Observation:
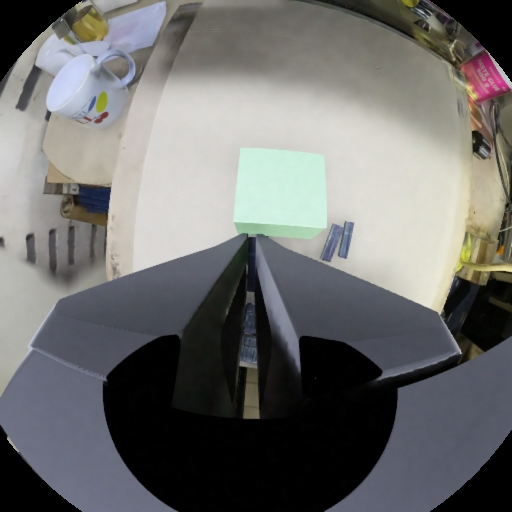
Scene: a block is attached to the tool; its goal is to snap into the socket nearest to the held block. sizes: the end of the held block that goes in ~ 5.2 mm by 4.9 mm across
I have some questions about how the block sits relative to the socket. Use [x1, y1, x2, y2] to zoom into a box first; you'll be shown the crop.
[200, 200, 300, 300]
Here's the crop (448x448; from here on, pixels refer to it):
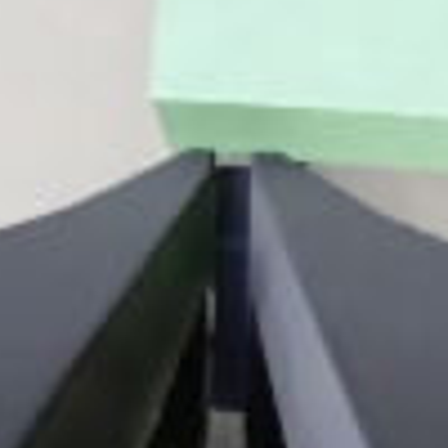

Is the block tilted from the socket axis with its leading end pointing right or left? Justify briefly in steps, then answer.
Leading end at (233, 170)
20 mm back along its center line: (242, 377)
If it were straight, that would be at (220, 376)
The difference has a component of 21.9 px right
At about 10.47 px/mm, that's 21.9 / 10.47 = 2.1 mm
Its tail end leans asin(2.1 / 20) = 6° that way, so its leading end points left
Answer: left

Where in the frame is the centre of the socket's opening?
(236, 145)

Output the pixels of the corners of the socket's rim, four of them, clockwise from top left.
(206, 137), (266, 140), (265, 152), (209, 149)

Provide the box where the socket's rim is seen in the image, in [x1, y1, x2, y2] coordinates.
[206, 137, 266, 152]

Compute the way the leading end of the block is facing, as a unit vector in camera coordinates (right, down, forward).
[-0.04, -0.99, 0.12]

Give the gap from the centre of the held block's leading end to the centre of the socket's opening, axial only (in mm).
3.2 mm

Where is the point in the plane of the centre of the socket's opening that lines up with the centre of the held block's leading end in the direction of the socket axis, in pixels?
(235, 139)

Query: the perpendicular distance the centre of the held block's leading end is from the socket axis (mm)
2.8 mm
